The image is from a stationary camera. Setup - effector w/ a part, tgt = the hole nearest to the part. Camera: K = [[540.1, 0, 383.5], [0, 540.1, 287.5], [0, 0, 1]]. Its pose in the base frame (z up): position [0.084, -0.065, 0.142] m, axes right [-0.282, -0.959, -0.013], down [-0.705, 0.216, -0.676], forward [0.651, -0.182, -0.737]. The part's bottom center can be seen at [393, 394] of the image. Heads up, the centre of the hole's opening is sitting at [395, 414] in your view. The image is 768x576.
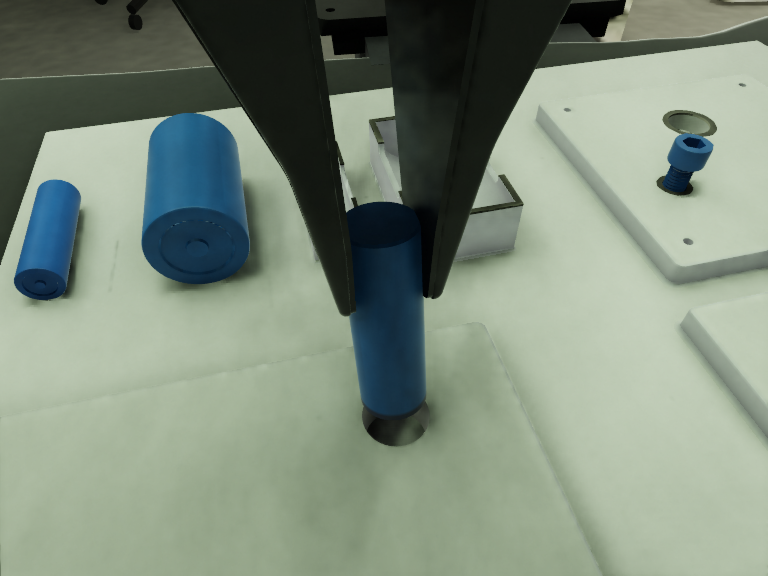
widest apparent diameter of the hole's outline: 67 px
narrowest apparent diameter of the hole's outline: 59 px
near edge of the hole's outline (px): [395, 446]
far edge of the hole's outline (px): [395, 385]
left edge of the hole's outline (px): [362, 414]
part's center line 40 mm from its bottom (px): [383, 263]
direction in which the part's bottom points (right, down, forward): [0.06, 0.78, 0.63]
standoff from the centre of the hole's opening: 0.62 cm
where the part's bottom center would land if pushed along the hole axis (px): [393, 407]

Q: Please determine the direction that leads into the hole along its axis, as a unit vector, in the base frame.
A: [0.00, 0.00, -1.00]

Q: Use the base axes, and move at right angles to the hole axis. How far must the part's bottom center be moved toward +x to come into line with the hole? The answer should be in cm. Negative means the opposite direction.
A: -0.20

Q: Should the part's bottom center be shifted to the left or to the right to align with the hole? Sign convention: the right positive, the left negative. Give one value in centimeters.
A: 0.06

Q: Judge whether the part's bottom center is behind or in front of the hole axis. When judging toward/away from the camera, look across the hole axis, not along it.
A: behind

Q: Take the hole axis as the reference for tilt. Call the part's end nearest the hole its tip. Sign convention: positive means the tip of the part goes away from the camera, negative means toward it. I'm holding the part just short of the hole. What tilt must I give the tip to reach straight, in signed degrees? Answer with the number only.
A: 8.5

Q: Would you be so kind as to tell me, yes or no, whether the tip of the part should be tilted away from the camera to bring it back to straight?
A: Yes
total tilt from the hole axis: 9.0°
